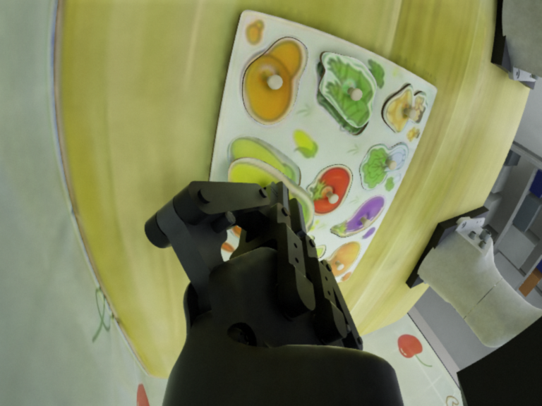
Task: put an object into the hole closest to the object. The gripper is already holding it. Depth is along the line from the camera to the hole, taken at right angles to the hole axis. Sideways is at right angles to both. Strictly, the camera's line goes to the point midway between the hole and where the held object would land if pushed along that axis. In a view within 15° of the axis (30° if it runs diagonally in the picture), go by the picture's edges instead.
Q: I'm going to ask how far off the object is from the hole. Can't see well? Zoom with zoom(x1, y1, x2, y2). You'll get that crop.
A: zoom(160, 60, 350, 250)
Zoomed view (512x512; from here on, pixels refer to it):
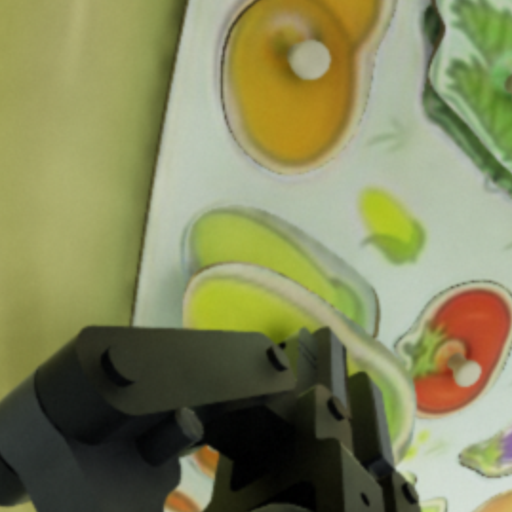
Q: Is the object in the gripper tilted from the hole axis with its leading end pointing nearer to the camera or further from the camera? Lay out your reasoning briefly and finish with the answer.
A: Leading end at (299, 381)
10 mm back along its center line: (306, 396)
If it were straight, that would be at (311, 402)
The difference has a component of 6.6 px nearer to the camera
At about 2.85 px/mm, that's 6.6 / 2.85 = 2.3 mm
Its rear end leans asin(2.3 / 10) = 13° that way, so its leading end points further from the camera
Final answer: further
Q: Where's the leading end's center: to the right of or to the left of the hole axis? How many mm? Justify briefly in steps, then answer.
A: Leading end at (299, 381), hole at (285, 306)
Gap along the axis ≈ 35.7 mm
Pushed straight in, it lands at (264, 320)
Its miss has a component of 24.9 px to the left
Scale that way ≈ 3.14 px/mm
Offset = 24.9 / 3.14 = 7.9 mm
Final answer: left, 7.9 mm
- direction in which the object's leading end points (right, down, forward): [-0.19, -0.40, 0.90]
